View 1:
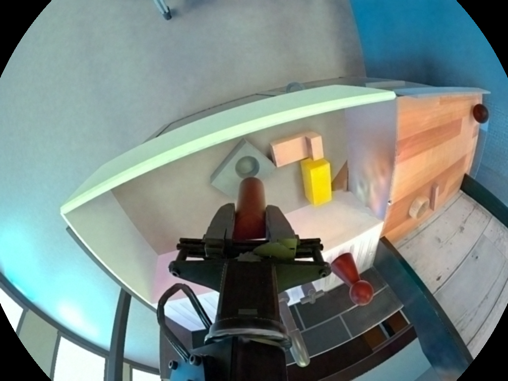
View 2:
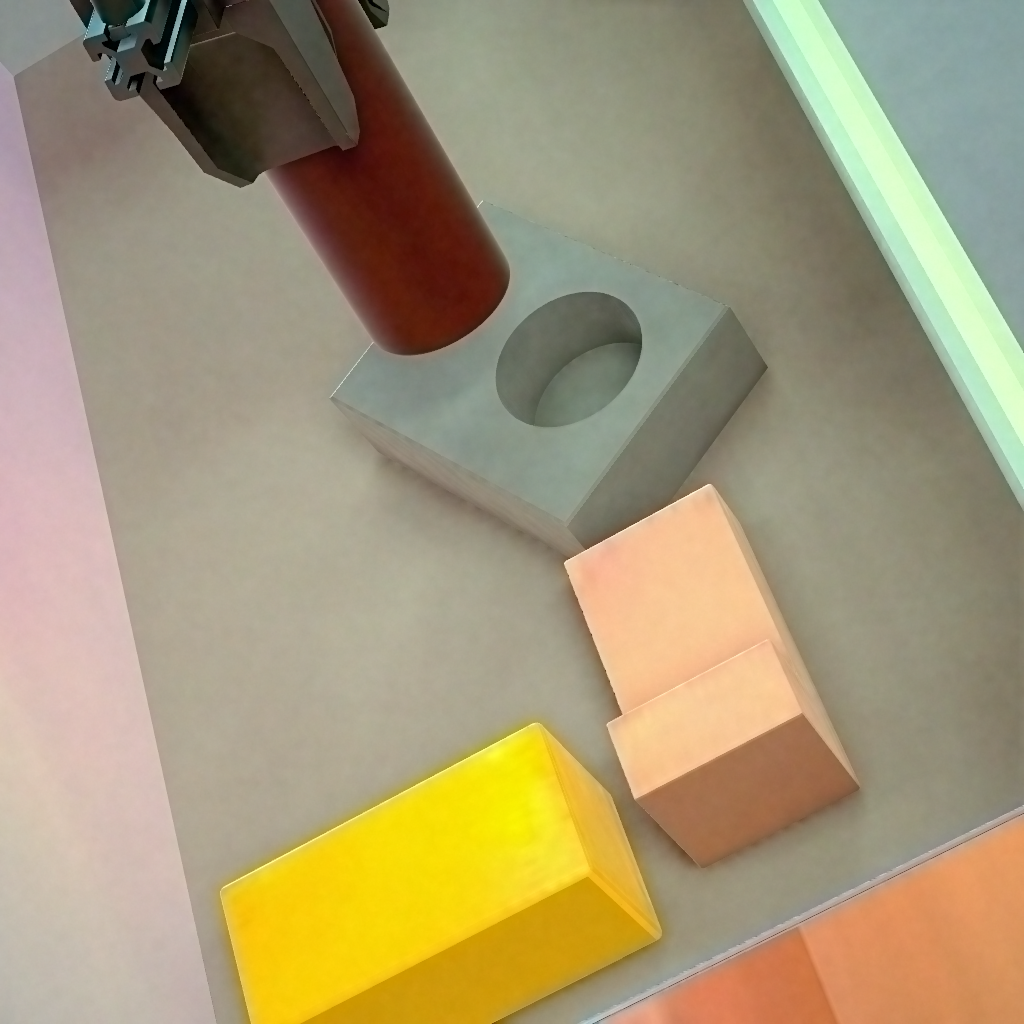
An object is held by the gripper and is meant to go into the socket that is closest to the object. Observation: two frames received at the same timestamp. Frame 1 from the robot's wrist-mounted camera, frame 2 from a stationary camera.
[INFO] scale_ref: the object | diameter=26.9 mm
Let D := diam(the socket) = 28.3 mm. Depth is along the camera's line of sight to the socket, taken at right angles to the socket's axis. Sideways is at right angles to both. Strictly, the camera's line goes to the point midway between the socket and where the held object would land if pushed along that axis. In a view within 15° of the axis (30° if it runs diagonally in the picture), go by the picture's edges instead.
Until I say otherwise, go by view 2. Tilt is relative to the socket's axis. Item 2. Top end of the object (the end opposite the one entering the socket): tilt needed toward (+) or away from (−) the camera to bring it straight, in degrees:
11°
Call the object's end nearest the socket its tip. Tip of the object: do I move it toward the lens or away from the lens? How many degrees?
Away from the lens, 11°
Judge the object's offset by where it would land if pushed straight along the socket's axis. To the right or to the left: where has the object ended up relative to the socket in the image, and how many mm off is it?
To the left, 11.4 mm
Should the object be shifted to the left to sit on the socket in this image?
No
